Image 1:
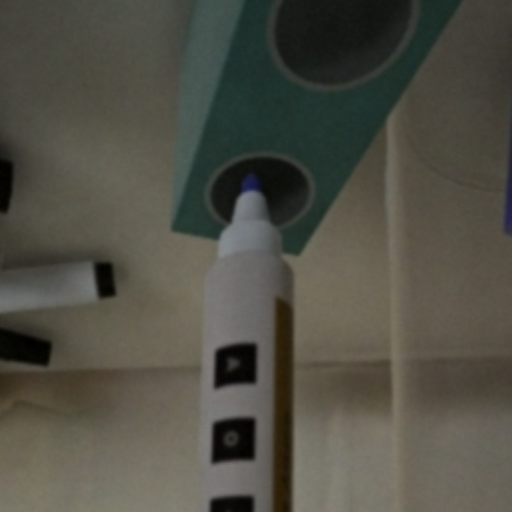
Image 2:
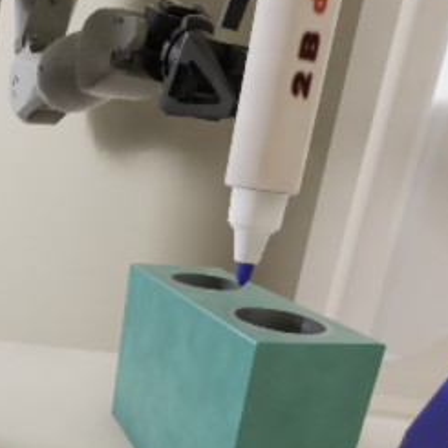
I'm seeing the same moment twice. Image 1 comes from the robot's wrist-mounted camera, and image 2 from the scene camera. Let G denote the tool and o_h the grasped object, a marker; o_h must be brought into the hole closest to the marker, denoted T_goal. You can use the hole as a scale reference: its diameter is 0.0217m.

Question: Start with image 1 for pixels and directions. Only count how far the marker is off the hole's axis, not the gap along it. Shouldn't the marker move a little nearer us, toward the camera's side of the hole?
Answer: No
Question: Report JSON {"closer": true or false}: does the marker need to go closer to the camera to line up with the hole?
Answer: {"closer": false}
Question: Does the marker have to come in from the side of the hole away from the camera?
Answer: No
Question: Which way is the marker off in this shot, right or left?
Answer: It's off to the left.
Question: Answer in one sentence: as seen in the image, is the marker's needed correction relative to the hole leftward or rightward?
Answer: Its needed correction is rightward.
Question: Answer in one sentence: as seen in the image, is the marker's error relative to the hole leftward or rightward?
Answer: Its error is leftward.
